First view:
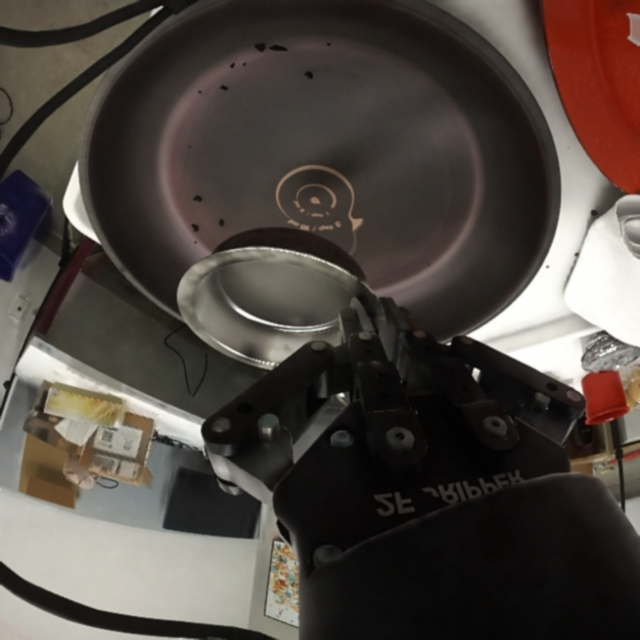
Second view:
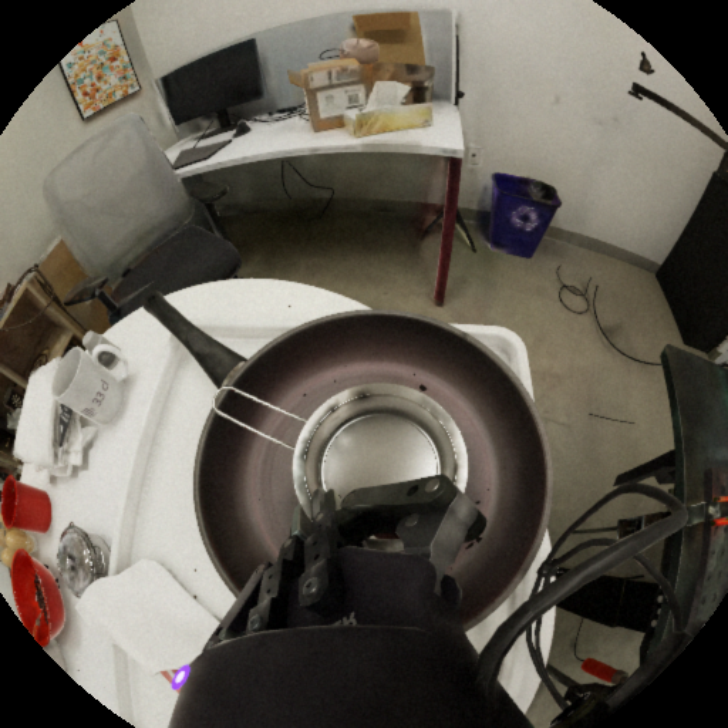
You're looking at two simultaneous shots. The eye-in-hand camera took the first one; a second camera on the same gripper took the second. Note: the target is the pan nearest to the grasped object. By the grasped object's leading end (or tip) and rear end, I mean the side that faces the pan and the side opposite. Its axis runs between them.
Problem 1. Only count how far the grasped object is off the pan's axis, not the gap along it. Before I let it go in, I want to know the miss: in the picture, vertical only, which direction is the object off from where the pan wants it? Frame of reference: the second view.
Down
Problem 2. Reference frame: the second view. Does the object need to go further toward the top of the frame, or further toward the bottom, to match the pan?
Further toward the top
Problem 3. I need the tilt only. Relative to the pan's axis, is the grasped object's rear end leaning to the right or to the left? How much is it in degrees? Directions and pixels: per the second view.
2 deg right
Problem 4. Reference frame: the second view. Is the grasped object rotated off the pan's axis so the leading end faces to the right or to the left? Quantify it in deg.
2 deg left
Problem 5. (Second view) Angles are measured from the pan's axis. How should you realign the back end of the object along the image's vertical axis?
Tilt it up
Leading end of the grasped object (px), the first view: (286,286)
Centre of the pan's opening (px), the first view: (304,256)
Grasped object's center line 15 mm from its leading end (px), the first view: (281,309)
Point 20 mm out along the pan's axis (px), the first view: (300,281)
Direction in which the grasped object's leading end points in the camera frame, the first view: [0.10, -0.82, 0.57]
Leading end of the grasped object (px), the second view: (380,470)
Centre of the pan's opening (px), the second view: (364,467)
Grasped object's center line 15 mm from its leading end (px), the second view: (380,467)
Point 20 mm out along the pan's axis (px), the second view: (362,463)
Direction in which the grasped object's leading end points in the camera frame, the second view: [0.06, 0.46, 0.89]
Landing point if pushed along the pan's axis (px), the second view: (382,477)
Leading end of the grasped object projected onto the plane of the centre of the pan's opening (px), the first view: (296,239)
